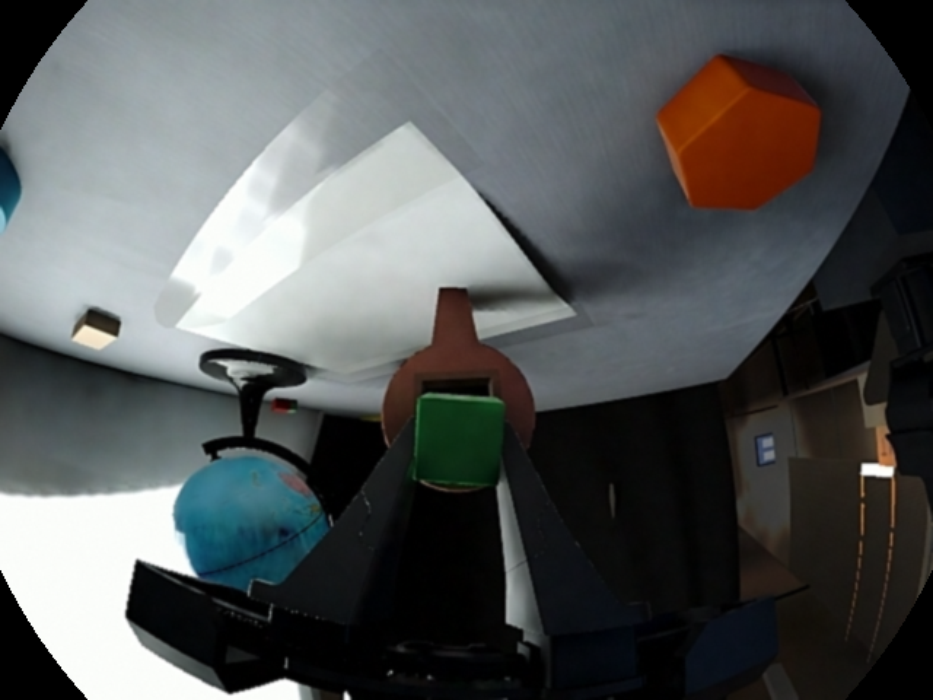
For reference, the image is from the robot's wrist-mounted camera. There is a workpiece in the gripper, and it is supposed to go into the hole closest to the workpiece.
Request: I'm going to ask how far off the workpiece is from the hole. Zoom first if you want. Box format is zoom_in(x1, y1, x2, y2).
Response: zoom_in(360, 310, 570, 520)
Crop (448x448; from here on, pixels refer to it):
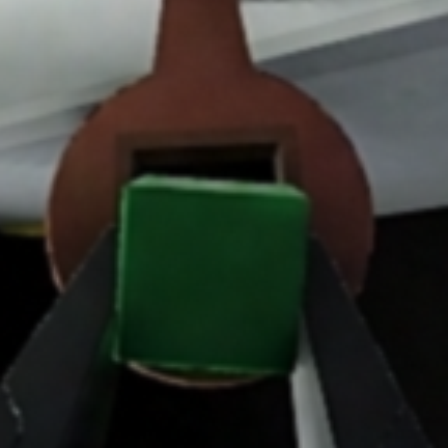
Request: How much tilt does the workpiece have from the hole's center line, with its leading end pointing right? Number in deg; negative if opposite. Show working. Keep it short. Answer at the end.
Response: Leading end at (213, 254)
20 mm back along its center line: (211, 274)
If it were straight, that would be at (213, 243)
The difference has a component of 1.5 px left
At about 6.59 px/mm, that's 1.5 / 6.59 = 0.2 mm
Its rear end leans asin(0.2 / 20) = 1° that way, so its leading end points right
Final answer: 1
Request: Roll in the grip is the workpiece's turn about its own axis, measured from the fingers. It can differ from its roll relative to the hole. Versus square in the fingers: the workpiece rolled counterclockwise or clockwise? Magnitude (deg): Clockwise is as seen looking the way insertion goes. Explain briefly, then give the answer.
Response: Across its leading end, its midline runs from (138, 248) to (288, 259)
Square in the fingers, that would run from (138, 249) to (288, 258)
So it's rolled about 1° clockwise
Final answer: clockwise, 1 deg
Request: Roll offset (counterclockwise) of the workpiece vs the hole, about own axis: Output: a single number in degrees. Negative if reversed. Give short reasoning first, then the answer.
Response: Across its leading end, its midline runs from (138, 248) to (288, 259)
Matched to the hole, that would run from (138, 257) to (288, 250)
So it's rolled about 7° clockwise
Final answer: -7
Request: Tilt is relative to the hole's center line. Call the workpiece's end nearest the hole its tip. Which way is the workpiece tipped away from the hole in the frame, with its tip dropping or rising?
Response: rising
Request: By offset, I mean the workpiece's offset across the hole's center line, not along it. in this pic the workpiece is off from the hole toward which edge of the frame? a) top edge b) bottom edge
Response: b
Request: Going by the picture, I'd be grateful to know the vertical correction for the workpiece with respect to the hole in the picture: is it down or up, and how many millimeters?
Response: Up, 7.3 mm
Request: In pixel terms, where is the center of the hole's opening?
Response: (209, 219)
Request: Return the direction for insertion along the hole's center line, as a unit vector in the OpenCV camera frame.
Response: [-0.01, 0.30, 0.95]
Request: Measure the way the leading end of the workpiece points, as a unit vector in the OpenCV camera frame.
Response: [0.00, 0.07, 1.00]
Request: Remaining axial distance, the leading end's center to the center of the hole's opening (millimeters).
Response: Unclear from nearly end-on: probably 0 to 12 mm. A side view would help.
